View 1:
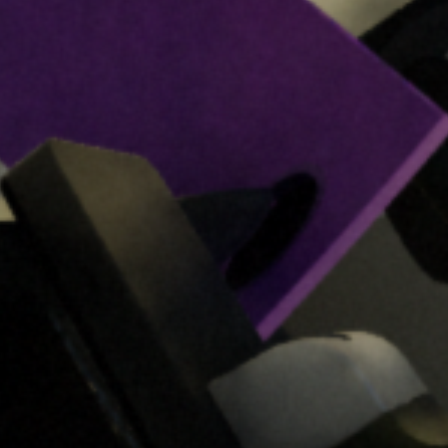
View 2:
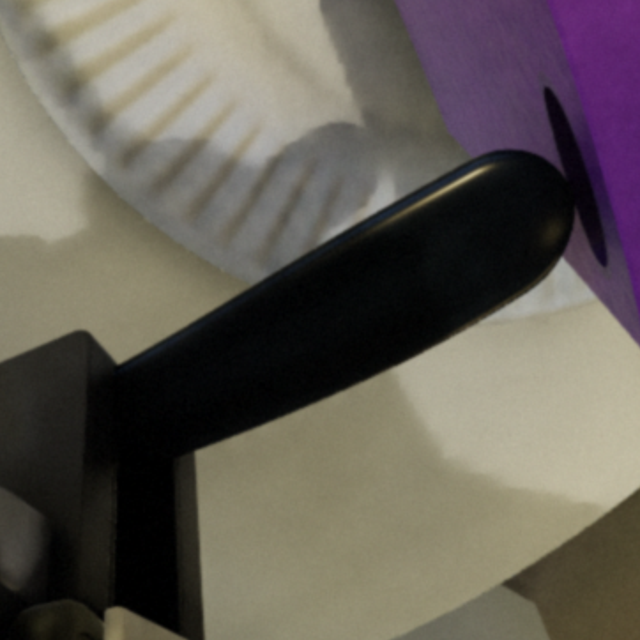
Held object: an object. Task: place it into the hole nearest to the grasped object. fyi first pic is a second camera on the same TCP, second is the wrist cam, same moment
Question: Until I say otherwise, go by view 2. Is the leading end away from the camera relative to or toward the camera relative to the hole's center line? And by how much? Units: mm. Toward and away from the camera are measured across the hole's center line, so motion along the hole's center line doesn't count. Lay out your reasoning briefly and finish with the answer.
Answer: View 2: leading end at (568, 186), hole at (578, 181)
View 1: leading end at (245, 233), hole at (258, 236)
Let g be the gap along the axis, d the offset away from view 2's camera, and s the offset downward in view 2
s ≈ 0.0 mm
In view 2 it looks 1.4 mm out along the axis: 0.97 g + 0.25 d = 1.4
In view 1 it looks 2.0 mm out along the axis: 0.27 g + 0.95 d + 0.16 s = 2.0
Solving: g = 1.0 mm, d = 1.8 mm
Answer: away, 1.8 mm

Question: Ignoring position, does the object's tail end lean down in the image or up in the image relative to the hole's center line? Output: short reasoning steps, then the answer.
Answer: Leading end at (568, 186)
50 mm back along its center line: (204, 389)
If it were straight, that would be at (189, 360)
The difference has a component of 32.5 px down in the image
At about 8.12 px/mm, that's 32.5 / 8.12 = 4.0 mm
Its tail end leans asin(4.0 / 50) = 5° that way, so its leading end points up in the image
Answer: down
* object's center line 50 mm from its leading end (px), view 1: (112, 258)
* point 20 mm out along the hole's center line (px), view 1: (220, 234)
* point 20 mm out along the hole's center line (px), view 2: (427, 255)
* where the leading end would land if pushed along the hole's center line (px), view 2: (574, 182)
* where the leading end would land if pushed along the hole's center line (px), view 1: (247, 233)

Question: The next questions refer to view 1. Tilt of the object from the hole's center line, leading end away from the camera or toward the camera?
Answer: toward

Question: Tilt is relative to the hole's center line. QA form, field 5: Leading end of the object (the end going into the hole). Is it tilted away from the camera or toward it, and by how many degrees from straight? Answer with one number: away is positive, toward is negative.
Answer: -2°
